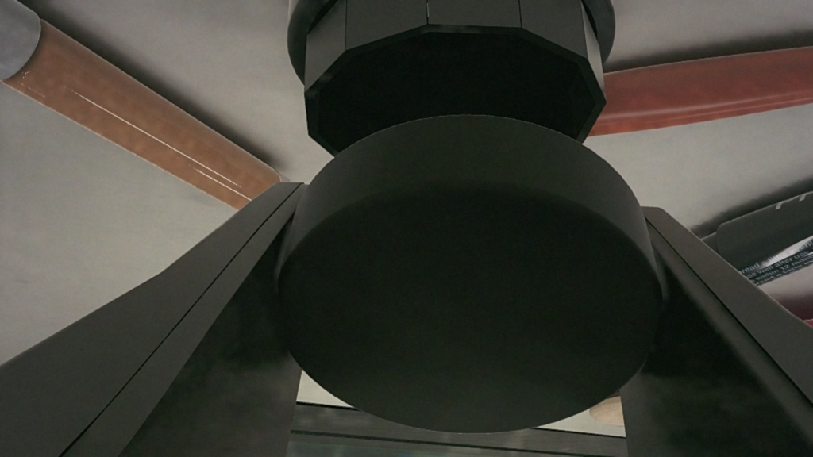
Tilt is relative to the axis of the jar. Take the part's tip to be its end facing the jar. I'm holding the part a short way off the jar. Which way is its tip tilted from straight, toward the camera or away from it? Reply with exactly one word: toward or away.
away
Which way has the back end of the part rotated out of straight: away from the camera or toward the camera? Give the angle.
Toward the camera, 23°
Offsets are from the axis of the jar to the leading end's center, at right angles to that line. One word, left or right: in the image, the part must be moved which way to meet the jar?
left
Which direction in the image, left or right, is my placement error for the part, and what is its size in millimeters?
Right, 1 mm
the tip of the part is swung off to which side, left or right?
right
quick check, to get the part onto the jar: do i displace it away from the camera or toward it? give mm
toward the camera, 6 mm
